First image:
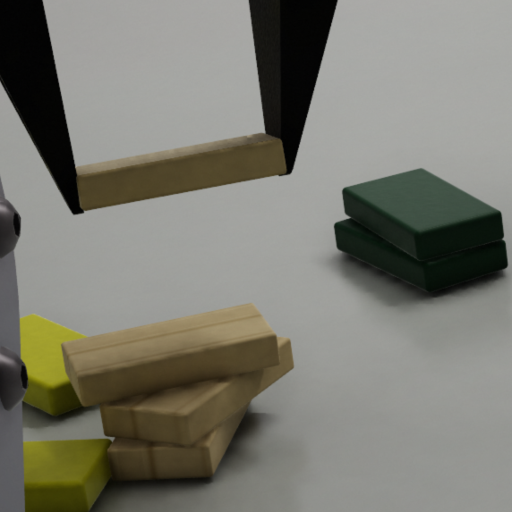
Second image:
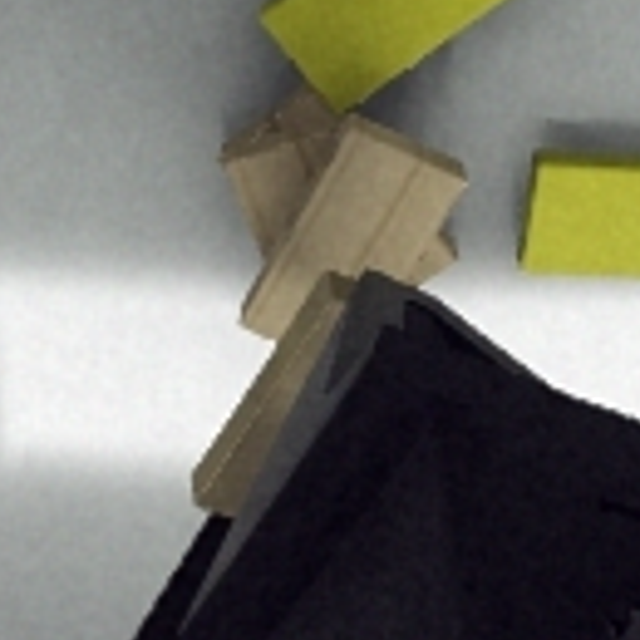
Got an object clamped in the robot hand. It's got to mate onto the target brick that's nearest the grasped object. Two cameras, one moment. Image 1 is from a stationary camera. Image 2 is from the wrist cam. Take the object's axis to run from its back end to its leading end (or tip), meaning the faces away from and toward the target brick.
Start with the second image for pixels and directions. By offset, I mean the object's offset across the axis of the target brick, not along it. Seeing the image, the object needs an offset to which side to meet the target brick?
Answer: The right

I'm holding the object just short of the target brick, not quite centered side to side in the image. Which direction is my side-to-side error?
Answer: Leftward.

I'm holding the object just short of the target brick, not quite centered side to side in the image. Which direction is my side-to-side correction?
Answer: Rightward.

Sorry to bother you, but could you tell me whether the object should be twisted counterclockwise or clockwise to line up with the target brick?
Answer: Counterclockwise

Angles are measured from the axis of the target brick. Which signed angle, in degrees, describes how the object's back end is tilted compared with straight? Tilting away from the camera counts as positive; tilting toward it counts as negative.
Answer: +6°

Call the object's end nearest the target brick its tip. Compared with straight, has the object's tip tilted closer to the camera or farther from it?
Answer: Closer to the camera.

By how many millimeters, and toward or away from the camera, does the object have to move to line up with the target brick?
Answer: 5.3 mm toward the camera.

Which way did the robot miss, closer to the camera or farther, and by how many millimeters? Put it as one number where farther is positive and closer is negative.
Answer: +5.3 mm

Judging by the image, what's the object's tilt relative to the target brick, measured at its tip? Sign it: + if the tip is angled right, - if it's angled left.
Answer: -10°

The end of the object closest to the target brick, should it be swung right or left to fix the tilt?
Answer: It should be swung right.

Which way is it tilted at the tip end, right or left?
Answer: left
